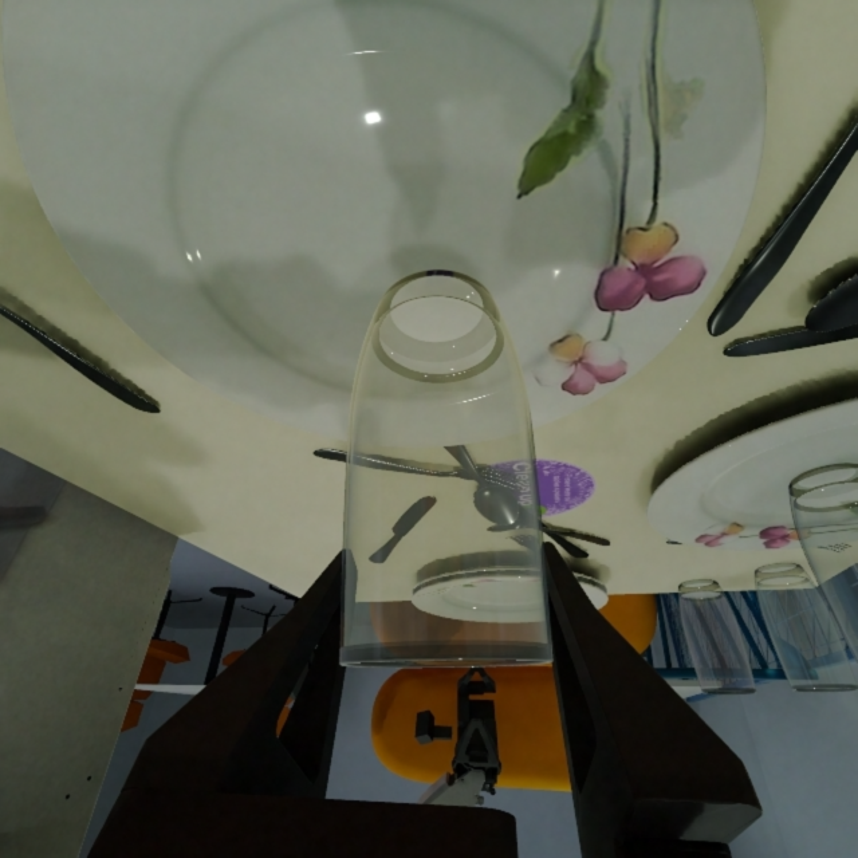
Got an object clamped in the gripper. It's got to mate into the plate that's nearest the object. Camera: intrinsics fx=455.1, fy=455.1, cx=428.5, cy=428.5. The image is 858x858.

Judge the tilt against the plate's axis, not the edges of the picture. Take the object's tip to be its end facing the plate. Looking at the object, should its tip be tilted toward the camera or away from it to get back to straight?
away
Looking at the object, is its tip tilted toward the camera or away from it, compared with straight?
toward
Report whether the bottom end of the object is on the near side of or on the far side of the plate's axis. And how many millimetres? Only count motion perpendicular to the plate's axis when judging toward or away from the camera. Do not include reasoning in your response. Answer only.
0.5 mm to the far side
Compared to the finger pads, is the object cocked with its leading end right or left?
Left
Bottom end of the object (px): (436, 311)
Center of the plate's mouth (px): (395, 293)
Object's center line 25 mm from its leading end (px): (437, 357)
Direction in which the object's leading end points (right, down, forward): [-0.01, -0.87, 0.49]
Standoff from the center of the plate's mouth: 9.1 mm
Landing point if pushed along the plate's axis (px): (437, 297)
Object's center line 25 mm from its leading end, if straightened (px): (435, 354)
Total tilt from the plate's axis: 5°
